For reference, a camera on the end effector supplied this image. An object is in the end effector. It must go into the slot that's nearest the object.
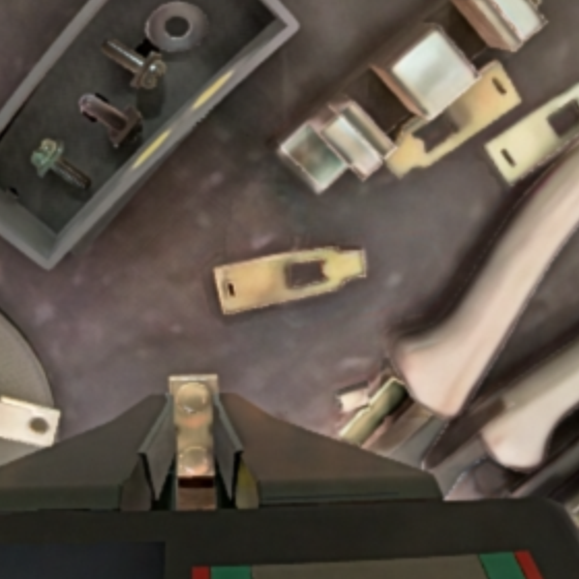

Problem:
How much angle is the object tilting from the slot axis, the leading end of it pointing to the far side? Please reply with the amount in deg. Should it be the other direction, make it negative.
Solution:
1

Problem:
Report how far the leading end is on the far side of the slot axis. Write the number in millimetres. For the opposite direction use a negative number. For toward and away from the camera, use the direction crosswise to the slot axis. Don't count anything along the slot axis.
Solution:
-5

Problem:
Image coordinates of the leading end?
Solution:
(196, 475)

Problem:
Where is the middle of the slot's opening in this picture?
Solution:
(196, 483)

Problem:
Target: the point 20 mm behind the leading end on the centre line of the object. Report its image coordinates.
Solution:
(193, 393)

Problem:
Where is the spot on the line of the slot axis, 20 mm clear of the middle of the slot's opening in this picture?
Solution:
(196, 405)

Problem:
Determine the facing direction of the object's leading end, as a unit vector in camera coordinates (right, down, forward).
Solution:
[-0.02, 0.84, 0.55]

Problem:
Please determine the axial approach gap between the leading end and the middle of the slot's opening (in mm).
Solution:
6 mm

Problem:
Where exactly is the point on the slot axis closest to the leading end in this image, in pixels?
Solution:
(196, 461)

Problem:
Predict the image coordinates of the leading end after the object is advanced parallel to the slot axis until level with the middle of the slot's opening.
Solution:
(195, 497)
